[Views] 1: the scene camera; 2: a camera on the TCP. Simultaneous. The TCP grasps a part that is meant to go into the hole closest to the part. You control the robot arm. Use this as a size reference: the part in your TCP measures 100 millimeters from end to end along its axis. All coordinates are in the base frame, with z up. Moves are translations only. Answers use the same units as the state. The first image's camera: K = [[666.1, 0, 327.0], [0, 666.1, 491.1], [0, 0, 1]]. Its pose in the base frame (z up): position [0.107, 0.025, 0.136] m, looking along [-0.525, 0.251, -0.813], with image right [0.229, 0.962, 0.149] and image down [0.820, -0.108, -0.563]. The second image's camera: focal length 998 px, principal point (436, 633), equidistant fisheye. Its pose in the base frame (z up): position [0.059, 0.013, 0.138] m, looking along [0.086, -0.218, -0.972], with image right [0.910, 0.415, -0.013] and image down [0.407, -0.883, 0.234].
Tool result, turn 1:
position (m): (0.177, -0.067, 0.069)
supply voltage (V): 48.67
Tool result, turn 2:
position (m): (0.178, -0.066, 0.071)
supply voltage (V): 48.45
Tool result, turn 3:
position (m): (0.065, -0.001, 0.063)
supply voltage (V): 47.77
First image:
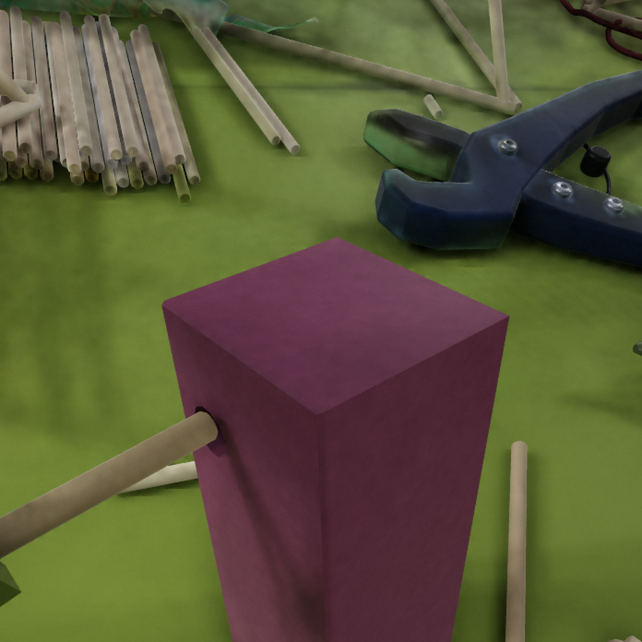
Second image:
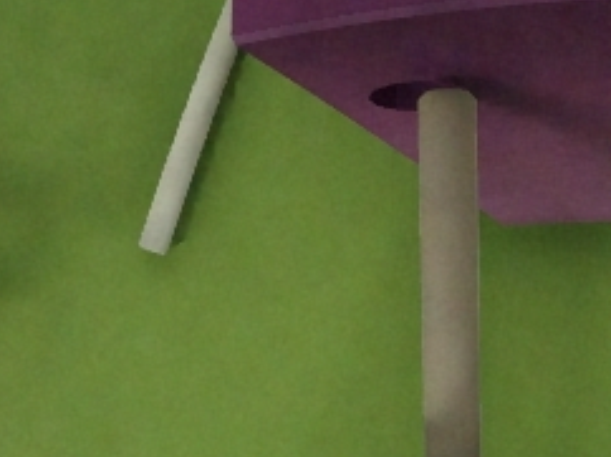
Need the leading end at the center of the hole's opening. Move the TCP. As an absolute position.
(0.063, -0.001, 0.058)
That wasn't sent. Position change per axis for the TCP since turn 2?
(-0.113, 0.065, -0.008)
